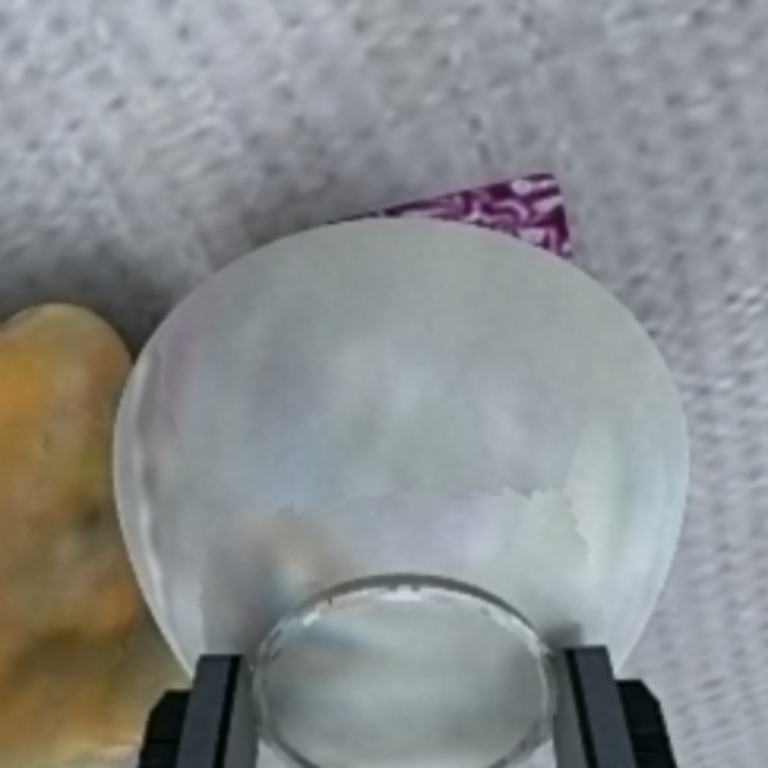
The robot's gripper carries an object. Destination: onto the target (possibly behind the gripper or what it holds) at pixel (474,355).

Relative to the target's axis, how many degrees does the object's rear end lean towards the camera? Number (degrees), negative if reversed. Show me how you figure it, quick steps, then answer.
If it were straight, the object would be seen about 36° from end-on
It's seen about 34° from end-on
Its rear end leans 36 - 34 = 2° closer to the camera, so its leading end points farther from the camera
Final answer: 2
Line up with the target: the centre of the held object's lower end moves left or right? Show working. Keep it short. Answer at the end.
Leading end at (401, 489), target at (474, 355)
Gap along the axis ≈ 62.6 mm
Pushed straight on, it lands at (399, 343)
Its miss has a component of 73.9 px left
Scale that way ≈ 3.97 px/mm
Offset = 73.9 / 3.97 = 18.6 mm
Final answer: right
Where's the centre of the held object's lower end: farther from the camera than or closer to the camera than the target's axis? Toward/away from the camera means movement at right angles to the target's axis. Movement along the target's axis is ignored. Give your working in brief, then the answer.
Leading end at (401, 489), target at (474, 355)
Gap along the axis ≈ 62.6 mm
Pushed straight on, it lands at (399, 343)
Its miss has a component of 18.0 px closer to the camera
Scale that way ≈ 3.49 px/mm
Offset = 18.0 / 3.49 = 5.2 mm
Final answer: closer
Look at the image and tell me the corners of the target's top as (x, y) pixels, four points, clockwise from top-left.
(313, 225), (557, 169), (611, 471), (403, 514)
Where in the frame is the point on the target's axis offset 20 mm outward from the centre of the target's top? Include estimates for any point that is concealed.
(480, 396)
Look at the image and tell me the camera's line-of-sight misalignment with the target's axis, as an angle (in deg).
29 degrees
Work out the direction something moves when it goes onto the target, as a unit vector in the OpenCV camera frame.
[0.01, -0.58, 0.81]
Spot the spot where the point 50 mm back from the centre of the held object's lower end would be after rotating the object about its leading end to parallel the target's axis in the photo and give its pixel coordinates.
(402, 667)
